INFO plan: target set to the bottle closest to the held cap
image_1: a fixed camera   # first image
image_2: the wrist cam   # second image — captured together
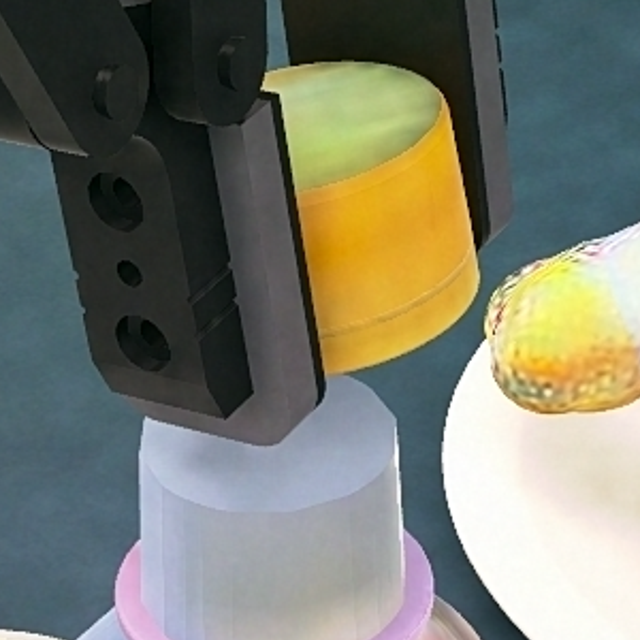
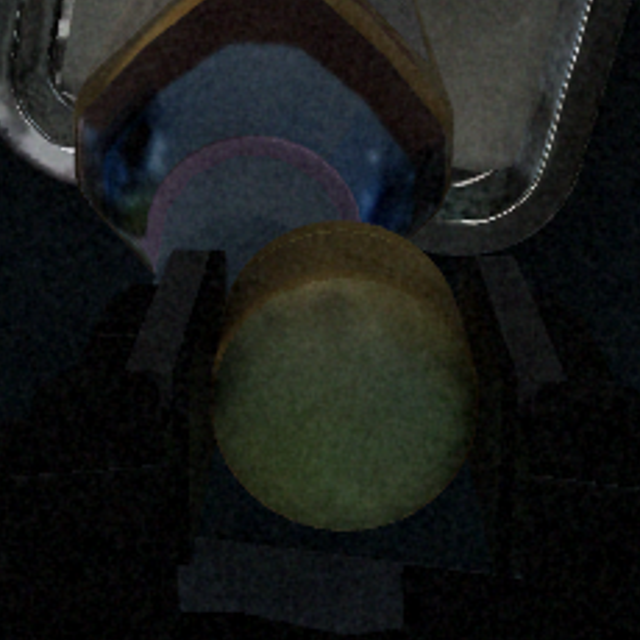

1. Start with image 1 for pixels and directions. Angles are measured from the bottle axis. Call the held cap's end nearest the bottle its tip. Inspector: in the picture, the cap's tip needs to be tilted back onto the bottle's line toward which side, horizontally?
Left

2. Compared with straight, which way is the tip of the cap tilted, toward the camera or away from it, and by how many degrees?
Toward the camera, 5°

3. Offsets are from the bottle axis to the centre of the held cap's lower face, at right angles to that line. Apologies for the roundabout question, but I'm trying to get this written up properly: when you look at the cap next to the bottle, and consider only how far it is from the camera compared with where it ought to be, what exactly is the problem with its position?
It's too far from the camera

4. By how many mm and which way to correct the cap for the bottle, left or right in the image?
6.9 mm left

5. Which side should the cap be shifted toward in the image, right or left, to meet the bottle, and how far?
Left, 6.9 mm

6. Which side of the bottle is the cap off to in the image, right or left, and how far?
Right, 6.9 mm
